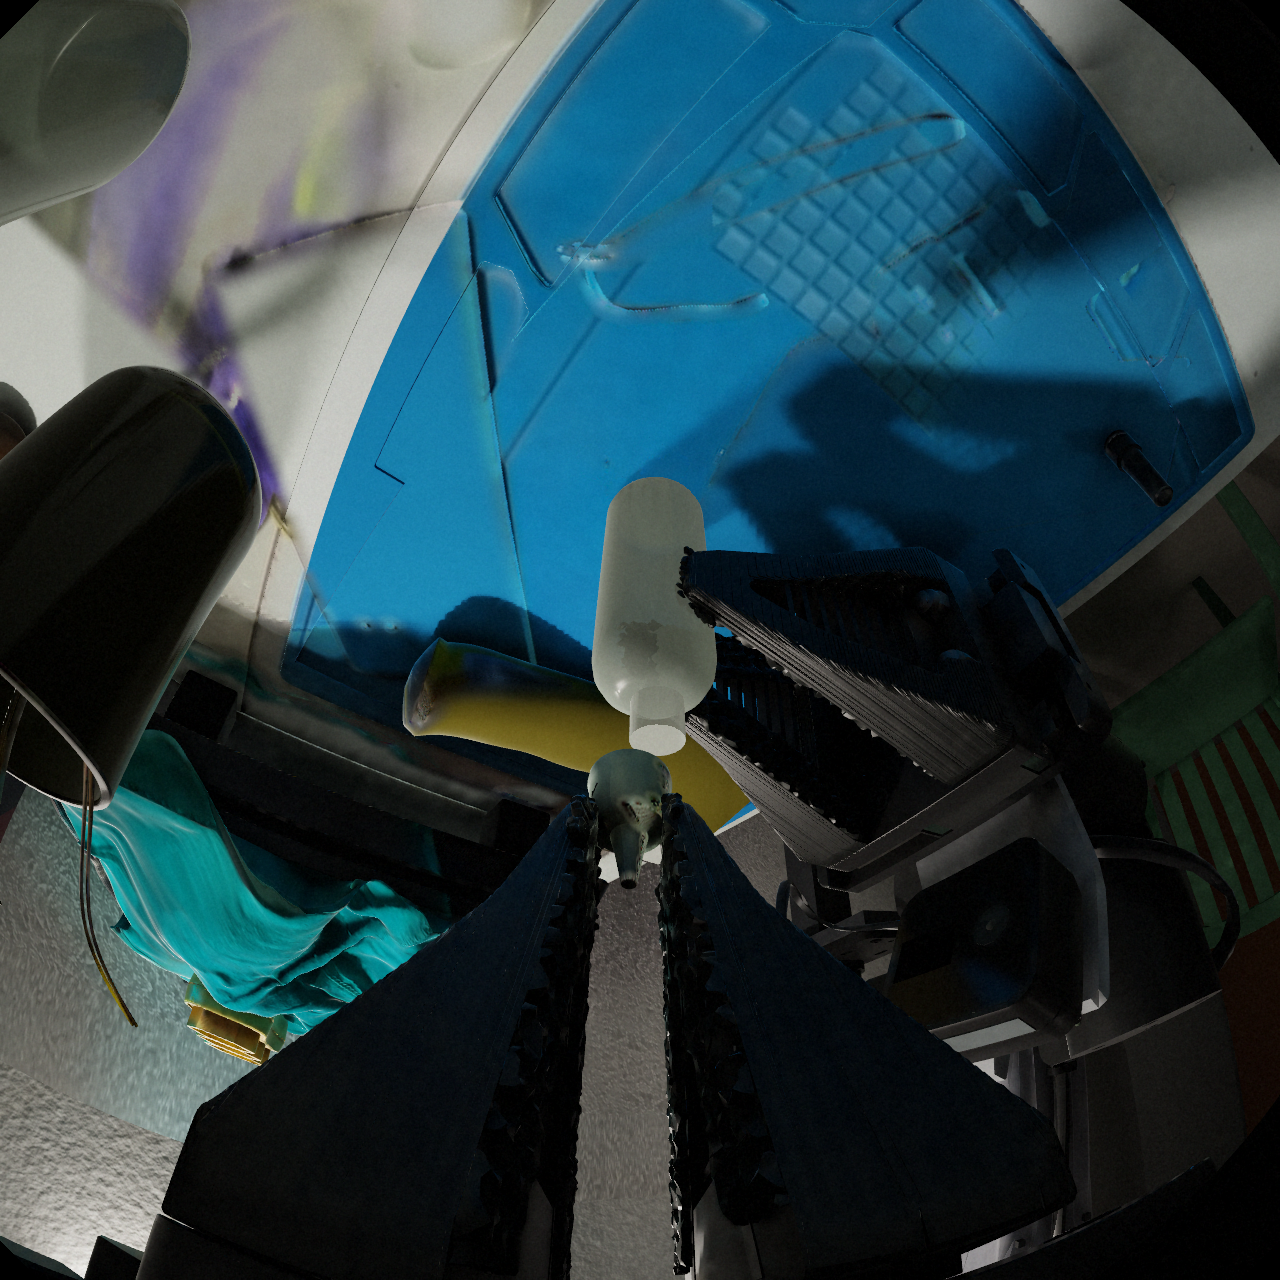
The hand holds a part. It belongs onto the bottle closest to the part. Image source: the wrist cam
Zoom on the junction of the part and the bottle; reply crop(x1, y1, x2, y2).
crop(470, 640, 800, 970)
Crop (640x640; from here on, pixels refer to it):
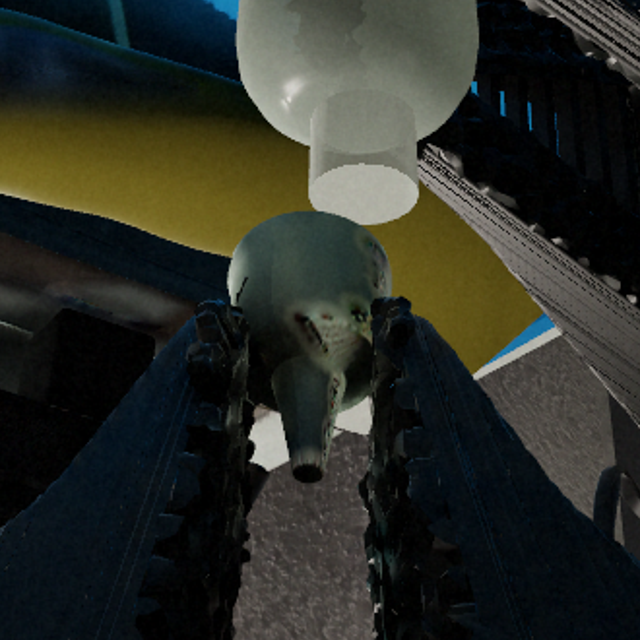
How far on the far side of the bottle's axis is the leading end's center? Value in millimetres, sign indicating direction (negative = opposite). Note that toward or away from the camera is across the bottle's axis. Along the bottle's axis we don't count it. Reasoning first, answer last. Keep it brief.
Leading end at [310, 274], bottle at [363, 195]
Gap along the axis ≈ 10.9 mm
Pushed straight on, it lands at [313, 177]
Its miss has a component of 18.1 px towards the camera
Scale that way ≈ 5.78 px/mm
Offset = 18.1 / 5.78 = 3.1 mm
Answer: -3.1
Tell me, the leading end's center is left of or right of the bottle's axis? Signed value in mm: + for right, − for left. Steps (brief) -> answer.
Leading end at [310, 274], bottle at [363, 195]
Gap along the axis ≈ 10.9 mm
Pushed straight on, it lands at [313, 177]
Its miss has a component of 50.8 px left
Scale that way ≈ 10.26 px/mm
Offset = 50.8 / 10.26 = 5.0 mm
Answer: -5.0
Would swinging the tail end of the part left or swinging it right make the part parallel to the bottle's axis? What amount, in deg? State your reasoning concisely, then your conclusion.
Leading end at [310, 274]
20 mm back along its center line: [307, 436]
If it were straight, that would be at [304, 480]
The difference has a component of 3.8 px right
At about 12.51 px/mm, that's 3.8 / 12.51 = 0.3 mm
Its tail end leans asin(0.3 / 20) = 1° that way, so its leading end points left
Answer: left, 1°
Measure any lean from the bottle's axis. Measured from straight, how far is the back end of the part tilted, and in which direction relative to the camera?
20°, toward the camera
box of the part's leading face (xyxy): [229, 209, 391, 334]
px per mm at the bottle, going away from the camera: 5.7
